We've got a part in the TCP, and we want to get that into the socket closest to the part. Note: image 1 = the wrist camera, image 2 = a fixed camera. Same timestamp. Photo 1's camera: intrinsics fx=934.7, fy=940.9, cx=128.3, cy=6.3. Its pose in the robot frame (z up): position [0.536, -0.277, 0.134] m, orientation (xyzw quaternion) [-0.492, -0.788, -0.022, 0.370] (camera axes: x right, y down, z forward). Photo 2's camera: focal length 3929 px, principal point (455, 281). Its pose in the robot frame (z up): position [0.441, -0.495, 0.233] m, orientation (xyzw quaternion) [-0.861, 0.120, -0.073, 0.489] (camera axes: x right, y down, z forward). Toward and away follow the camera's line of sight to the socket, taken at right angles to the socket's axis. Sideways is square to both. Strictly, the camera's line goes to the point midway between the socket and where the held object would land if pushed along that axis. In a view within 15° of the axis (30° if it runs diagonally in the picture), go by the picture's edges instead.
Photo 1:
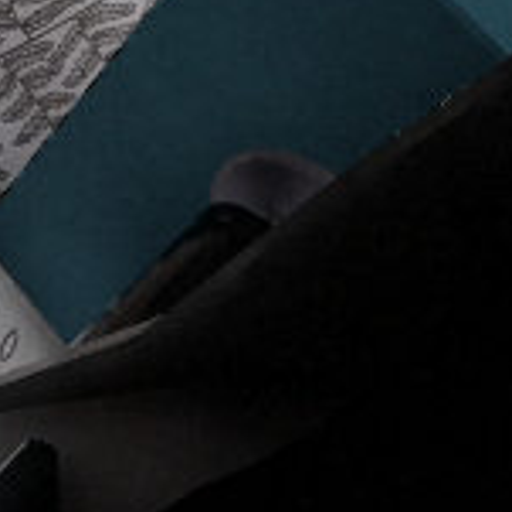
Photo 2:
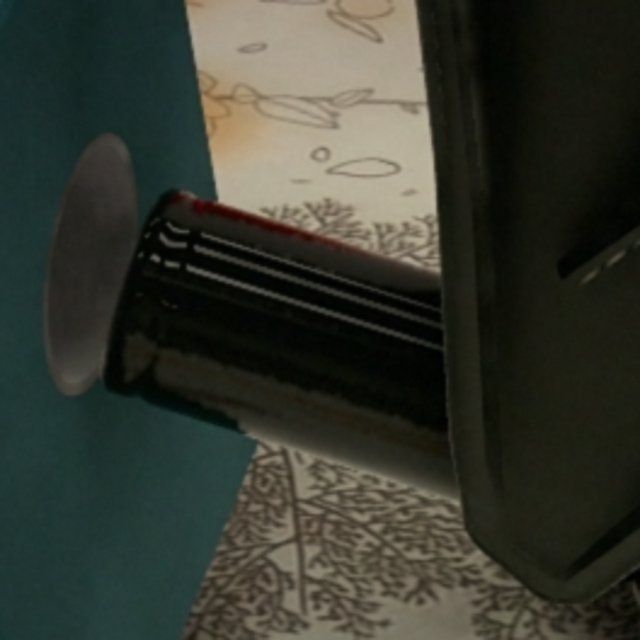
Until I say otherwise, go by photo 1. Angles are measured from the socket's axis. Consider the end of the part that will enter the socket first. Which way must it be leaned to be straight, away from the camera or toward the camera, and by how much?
Away from the camera, 15.2°
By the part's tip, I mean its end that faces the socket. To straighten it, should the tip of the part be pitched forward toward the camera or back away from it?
The tip should be pitched back away from the camera.
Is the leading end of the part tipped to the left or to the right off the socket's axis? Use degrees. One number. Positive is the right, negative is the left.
0.9
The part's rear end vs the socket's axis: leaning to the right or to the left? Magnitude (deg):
left, 0.9 deg
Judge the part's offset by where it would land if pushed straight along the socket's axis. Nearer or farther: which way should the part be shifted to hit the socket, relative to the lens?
Nearer
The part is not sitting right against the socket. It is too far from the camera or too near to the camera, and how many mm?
Too far from the camera, by 2 mm.
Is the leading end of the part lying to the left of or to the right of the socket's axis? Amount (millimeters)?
0 mm
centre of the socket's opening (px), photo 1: (295, 239)
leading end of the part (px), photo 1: (271, 262)
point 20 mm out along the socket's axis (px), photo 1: (194, 356)
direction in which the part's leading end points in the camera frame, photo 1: [0.68, -0.55, 0.48]
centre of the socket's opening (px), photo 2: (91, 265)
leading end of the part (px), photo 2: (129, 286)
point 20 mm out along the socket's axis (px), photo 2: (313, 300)
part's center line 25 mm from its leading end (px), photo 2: (407, 374)
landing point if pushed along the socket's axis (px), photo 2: (94, 280)
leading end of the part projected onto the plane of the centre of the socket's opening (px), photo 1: (285, 245)
